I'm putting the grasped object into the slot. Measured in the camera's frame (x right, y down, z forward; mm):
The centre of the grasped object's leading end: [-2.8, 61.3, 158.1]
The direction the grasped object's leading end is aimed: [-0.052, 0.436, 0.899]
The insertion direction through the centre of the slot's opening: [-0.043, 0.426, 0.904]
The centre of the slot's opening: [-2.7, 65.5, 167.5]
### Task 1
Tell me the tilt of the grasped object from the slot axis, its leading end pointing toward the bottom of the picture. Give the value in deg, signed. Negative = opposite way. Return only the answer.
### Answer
1

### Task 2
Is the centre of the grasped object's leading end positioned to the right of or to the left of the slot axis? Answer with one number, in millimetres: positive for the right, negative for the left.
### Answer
-0.5

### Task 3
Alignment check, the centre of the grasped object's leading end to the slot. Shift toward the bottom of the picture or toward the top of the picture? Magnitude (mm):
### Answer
0.2 mm up

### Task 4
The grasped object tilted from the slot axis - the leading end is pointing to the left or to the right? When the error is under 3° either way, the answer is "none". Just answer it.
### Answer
none
